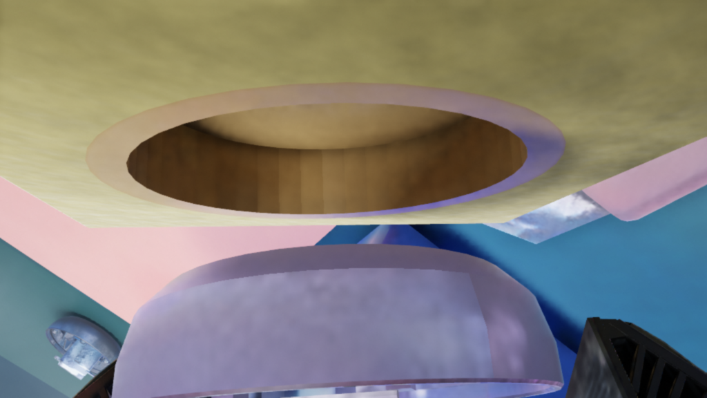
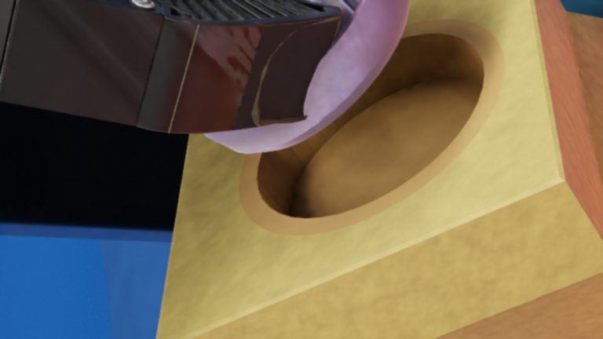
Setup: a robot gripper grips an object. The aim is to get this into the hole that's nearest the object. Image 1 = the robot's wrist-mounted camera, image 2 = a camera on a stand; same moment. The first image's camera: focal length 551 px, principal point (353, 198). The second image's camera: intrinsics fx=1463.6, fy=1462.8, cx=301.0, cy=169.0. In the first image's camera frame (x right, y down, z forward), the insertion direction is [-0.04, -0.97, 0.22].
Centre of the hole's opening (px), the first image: (330, 177)
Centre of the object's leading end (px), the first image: (337, 296)
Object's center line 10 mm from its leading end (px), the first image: (339, 360)
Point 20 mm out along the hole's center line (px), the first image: (334, 294)
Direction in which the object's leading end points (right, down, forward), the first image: [-0.05, -0.92, 0.39]
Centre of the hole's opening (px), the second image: (367, 122)
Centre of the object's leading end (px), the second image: (323, 63)
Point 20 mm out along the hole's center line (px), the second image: (326, 64)
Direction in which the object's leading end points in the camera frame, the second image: [0.66, 0.60, 0.46]
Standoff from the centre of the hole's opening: 20.3 mm
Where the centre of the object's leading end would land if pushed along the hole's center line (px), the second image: (364, 122)
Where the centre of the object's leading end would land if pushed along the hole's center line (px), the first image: (332, 175)

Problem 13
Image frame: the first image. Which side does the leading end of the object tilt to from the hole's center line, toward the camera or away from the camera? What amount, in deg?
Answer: 10° away

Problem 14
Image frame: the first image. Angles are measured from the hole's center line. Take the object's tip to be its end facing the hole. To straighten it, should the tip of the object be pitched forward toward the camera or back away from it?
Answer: The tip should be pitched forward toward the camera.

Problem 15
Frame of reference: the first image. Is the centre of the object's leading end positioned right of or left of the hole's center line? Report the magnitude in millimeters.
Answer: 0.4 mm right

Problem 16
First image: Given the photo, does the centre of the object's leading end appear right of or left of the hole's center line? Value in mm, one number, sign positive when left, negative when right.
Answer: -0.4

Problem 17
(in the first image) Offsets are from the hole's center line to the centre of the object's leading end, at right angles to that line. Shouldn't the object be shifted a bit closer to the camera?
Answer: No

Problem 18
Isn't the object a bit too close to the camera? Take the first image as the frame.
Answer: Yes

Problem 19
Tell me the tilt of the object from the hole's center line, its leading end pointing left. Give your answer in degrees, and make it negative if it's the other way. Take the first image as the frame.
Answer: 0

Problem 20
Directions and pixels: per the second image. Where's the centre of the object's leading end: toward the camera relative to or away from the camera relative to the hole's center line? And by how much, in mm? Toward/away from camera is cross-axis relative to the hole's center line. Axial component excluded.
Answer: 0.5 mm away

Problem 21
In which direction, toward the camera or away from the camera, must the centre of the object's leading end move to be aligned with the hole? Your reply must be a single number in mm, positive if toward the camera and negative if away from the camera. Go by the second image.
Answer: 0.5

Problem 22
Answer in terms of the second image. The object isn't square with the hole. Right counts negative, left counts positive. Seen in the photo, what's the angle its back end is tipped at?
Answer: 10°

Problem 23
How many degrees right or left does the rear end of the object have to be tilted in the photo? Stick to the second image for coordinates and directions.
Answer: 10° right.
